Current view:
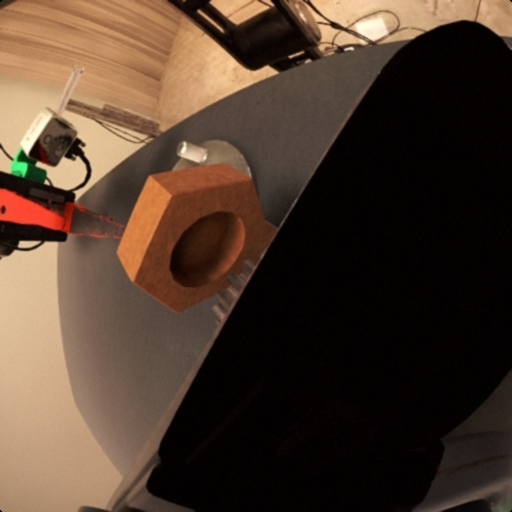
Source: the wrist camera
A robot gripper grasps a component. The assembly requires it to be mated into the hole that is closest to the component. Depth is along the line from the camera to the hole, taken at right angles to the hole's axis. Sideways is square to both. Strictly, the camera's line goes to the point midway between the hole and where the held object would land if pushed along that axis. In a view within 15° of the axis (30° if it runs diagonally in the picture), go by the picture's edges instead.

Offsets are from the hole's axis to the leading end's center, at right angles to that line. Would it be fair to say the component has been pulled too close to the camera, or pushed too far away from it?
pushed
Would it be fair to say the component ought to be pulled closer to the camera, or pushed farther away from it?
pulled
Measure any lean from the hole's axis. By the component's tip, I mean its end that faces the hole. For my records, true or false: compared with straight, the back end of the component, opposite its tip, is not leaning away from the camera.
True
